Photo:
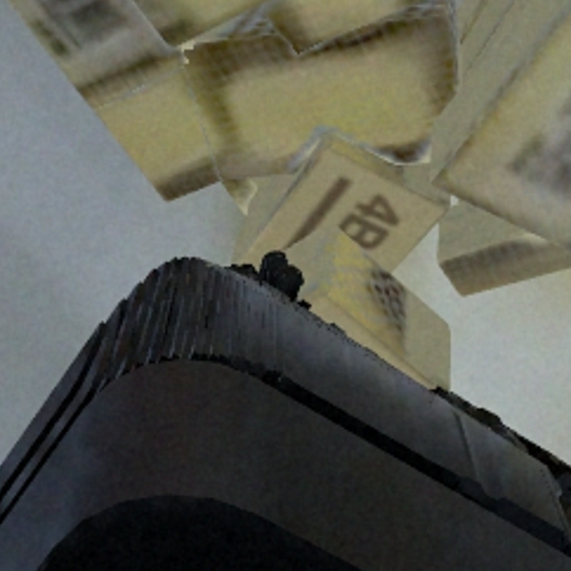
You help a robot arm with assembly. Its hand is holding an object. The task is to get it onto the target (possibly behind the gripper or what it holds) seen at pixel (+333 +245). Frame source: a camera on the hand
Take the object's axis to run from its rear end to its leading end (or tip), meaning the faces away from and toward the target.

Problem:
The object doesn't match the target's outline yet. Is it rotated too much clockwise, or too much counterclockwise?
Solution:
It's rotated too much clockwise.
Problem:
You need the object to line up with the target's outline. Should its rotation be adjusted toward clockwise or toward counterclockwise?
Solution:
It should be adjusted toward counterclockwise.
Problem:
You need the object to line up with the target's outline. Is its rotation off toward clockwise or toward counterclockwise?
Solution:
It's off toward clockwise.
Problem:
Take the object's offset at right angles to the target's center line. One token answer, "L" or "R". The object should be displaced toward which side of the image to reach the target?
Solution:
R
